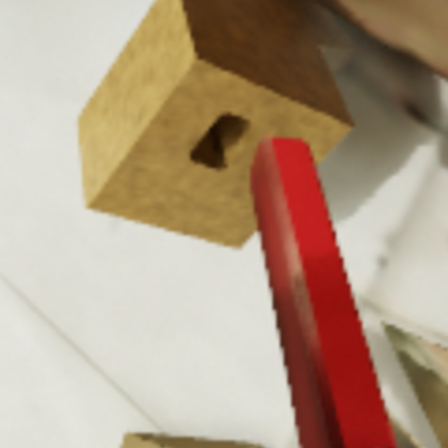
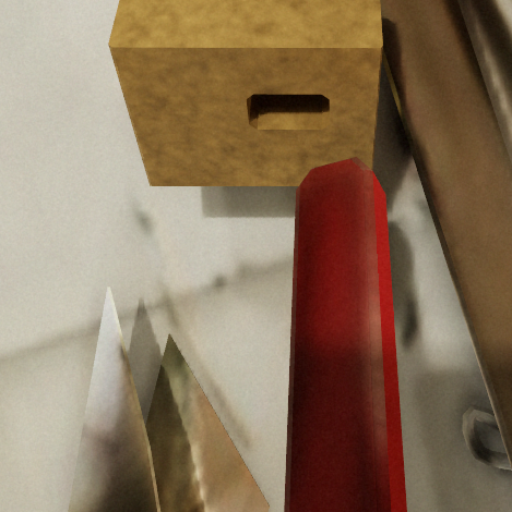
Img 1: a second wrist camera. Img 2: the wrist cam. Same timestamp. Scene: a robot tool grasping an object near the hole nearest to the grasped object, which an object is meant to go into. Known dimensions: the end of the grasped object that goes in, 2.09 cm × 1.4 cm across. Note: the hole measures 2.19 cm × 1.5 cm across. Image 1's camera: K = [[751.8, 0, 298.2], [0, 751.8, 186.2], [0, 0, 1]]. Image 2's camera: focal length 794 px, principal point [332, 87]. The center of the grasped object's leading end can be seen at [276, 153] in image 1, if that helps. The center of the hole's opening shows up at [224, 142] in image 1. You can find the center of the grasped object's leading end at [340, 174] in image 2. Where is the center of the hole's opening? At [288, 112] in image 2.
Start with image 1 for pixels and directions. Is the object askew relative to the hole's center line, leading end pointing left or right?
right
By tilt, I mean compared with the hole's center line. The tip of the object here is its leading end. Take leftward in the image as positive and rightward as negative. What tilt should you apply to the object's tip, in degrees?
4°
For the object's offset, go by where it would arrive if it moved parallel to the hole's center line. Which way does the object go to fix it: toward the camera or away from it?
Away from the camera, 5 mm.
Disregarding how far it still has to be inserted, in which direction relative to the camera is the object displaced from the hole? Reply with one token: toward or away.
toward
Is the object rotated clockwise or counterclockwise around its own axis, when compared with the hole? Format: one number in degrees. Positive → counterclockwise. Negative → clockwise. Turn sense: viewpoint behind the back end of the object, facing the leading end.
22
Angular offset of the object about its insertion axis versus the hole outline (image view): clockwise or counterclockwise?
counterclockwise
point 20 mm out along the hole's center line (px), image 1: [236, 188]
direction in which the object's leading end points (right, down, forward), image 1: [-0.17, -0.69, 0.70]
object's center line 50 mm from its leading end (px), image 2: [341, 352]
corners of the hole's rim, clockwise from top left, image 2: [245, 94], [329, 94], [329, 129], [249, 129]
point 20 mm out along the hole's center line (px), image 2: [285, 173]
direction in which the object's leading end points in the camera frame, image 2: [0.00, -0.69, 0.72]
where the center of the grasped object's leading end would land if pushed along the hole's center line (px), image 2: [340, 125]
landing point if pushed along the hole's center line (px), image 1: [264, 117]
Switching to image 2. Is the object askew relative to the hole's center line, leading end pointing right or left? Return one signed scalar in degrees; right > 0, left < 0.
1
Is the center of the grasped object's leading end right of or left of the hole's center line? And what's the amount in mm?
right, 14 mm
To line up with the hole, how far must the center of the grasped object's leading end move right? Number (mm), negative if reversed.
-14
